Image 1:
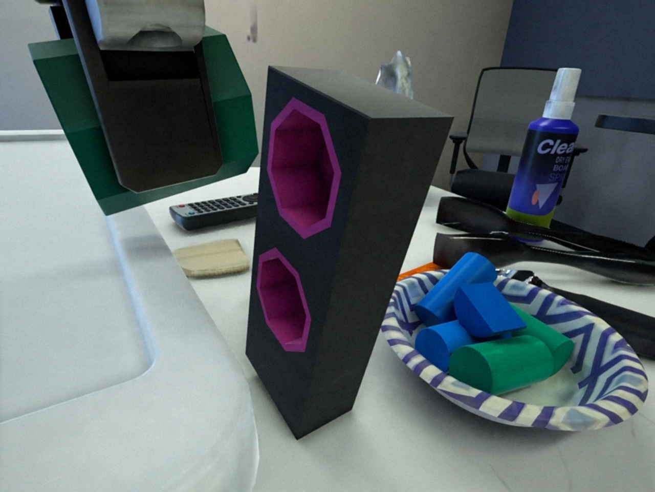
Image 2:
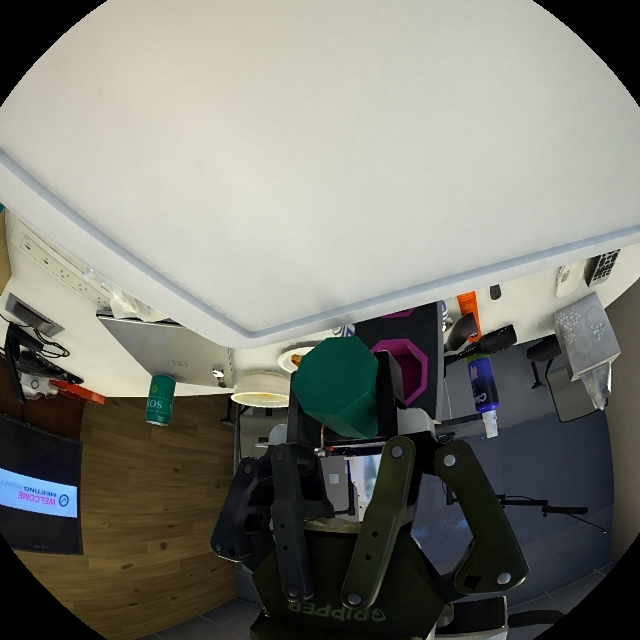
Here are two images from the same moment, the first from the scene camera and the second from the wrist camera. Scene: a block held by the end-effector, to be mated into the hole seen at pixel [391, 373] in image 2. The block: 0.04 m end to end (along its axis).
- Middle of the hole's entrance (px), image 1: [298, 171]
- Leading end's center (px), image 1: [226, 102]
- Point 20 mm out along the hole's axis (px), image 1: [249, 176]
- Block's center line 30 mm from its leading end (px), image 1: [113, 127]
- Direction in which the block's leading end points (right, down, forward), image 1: [0.83, -0.37, 0.43]
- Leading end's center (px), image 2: [363, 405]
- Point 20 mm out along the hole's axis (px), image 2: [382, 364]
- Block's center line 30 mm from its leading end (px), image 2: [340, 382]
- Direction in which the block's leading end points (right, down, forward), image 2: [0.47, 0.60, 0.65]
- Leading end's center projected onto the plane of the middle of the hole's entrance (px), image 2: [380, 411]
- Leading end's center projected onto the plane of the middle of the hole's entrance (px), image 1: [316, 103]
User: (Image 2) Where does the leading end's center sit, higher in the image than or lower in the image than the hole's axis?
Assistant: Lower
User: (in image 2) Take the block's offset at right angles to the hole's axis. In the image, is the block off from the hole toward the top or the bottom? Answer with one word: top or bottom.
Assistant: bottom
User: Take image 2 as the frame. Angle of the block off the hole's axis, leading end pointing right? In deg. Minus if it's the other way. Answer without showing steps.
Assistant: -2
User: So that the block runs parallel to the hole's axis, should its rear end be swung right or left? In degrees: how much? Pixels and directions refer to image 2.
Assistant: Left, 2°
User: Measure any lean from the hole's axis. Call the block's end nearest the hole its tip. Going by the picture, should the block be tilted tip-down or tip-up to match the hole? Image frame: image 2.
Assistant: tip-up
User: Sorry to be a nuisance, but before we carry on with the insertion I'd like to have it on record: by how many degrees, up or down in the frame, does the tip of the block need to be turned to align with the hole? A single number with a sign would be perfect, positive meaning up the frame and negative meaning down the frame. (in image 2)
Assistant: +12°
